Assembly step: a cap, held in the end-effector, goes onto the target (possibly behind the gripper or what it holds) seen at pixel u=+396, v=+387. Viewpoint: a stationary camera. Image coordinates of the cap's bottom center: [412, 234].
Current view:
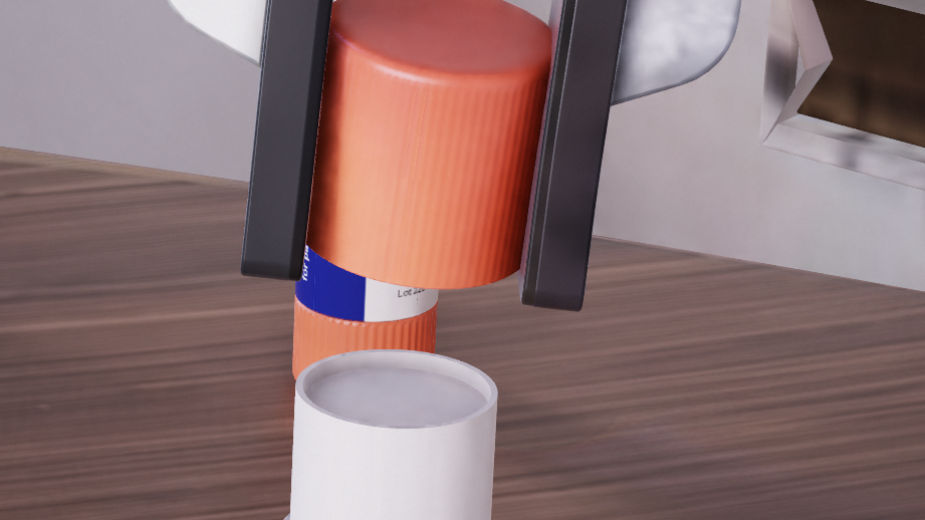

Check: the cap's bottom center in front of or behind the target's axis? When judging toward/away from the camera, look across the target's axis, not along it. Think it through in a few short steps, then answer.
Bottom at [412, 234], target at [396, 387]
Gap along the axis ≈ 22.8 mm
Pushed straight on, it lands at [403, 420]
Its miss has a component of 32.3 px toward the viewer
Scale that way ≈ 3.41 px/mm
Offset = 32.3 / 3.41 = 9.5 mm
So: in front
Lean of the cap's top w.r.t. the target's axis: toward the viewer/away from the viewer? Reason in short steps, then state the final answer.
Bottom at [412, 234]
20 mm back along its center line: [436, 72]
If it were straight, that would be at [420, 65]
The difference has a component of 5.1 px toward the viewer
At about 2.79 px/mm, that's 5.1 / 2.79 = 1.8 mm
Its top leans asin(1.8 / 20) = 5° that way, so its bottom points away from the viewer
So: toward
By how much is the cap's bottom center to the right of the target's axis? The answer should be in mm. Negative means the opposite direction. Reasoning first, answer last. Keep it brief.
Bottom at [412, 234], target at [396, 387]
Gap along the axis ≈ 22.8 mm
Pushed straight on, it lands at [403, 420]
Its miss has a component of 7.8 px to the right
Scale that way ≈ 8.62 px/mm
Offset = 7.8 / 8.62 = 0.9 mm
So: 0.9
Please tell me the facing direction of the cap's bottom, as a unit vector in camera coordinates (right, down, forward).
[-0.14, 0.88, 0.45]
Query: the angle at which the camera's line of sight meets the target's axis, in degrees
67 deg
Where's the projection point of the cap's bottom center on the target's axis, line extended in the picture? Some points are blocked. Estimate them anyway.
[405, 205]
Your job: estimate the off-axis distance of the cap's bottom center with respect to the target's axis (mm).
9.5 mm
